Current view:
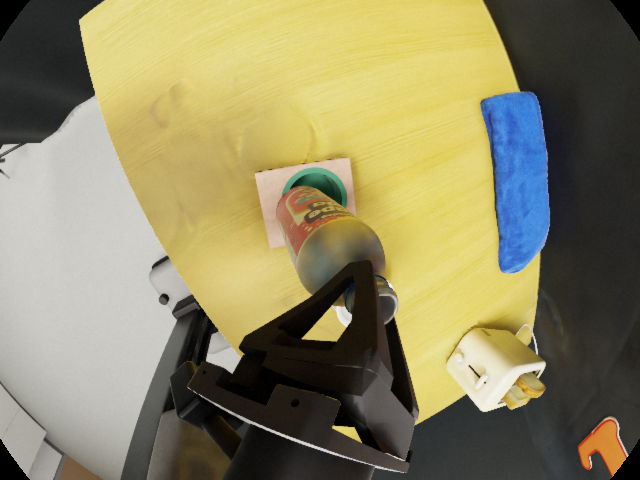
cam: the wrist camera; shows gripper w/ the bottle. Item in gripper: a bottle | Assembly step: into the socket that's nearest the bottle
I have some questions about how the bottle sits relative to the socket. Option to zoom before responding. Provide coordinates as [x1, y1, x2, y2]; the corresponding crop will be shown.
[200, 110, 370, 280]
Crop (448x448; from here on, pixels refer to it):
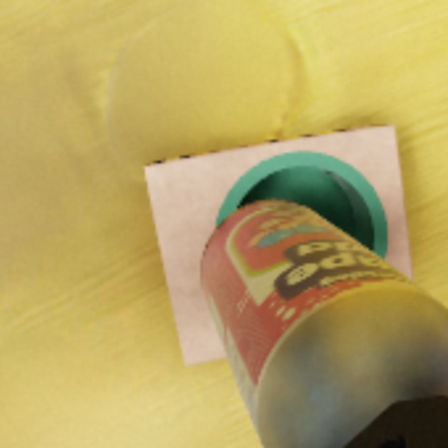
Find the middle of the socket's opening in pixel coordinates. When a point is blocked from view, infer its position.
[303, 239]
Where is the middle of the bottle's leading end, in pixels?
[271, 269]
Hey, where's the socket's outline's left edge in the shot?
[229, 242]
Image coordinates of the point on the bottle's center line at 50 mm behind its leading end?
[298, 304]
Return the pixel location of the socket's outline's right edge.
[374, 237]
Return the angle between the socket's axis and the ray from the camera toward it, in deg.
14 deg
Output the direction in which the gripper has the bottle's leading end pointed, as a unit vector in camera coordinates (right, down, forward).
[-0.27, -0.37, 0.89]
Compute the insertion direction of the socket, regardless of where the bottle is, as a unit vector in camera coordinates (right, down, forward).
[-0.20, -0.30, 0.93]
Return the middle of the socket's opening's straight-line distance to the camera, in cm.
31.6 cm
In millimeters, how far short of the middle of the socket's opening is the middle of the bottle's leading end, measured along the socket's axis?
Can't tell exactly when looking along the axis: about 0 to 25 mm. A side view would settle it.
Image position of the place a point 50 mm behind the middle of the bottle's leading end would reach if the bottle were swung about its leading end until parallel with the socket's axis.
[289, 295]
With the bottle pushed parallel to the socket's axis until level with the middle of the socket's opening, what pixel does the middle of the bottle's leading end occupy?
[269, 267]
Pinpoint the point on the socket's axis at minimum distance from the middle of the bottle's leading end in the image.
[305, 241]
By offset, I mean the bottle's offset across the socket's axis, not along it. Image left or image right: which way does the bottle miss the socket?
Image left
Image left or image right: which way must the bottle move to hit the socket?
Image right
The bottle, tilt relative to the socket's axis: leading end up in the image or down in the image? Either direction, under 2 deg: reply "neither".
up
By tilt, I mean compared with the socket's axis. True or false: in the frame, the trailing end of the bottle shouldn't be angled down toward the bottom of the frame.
True
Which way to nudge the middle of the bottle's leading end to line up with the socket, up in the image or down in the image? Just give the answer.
up
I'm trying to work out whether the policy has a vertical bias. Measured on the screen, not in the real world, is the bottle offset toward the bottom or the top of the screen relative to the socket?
Bottom
